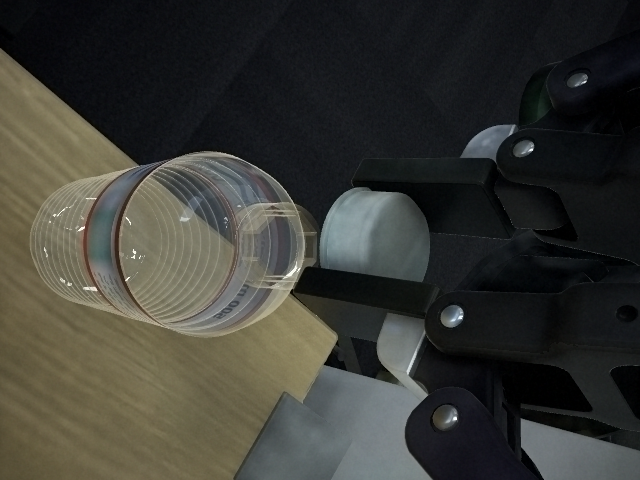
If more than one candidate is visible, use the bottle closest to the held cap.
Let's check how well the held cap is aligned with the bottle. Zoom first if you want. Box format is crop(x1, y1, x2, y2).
crop(190, 90, 440, 340)
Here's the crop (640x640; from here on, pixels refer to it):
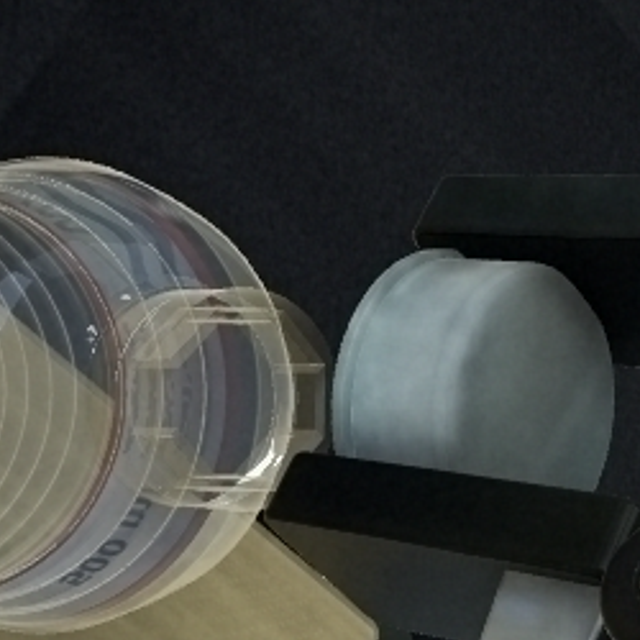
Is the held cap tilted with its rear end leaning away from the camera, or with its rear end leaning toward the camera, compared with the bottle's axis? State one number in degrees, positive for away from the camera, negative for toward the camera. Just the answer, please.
11
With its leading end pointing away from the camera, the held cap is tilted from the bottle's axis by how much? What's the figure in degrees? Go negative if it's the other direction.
-11
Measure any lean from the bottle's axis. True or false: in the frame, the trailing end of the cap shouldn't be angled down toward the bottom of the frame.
True
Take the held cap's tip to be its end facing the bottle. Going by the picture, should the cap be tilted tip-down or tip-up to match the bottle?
tip-down
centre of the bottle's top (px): (249, 399)
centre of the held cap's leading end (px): (433, 401)
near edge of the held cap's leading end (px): (329, 400)
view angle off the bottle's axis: 33°
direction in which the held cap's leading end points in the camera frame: [-0.73, -0.06, 0.68]
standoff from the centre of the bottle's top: 33.2 mm
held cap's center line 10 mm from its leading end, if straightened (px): (502, 402)
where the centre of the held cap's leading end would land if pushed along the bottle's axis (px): (245, 397)
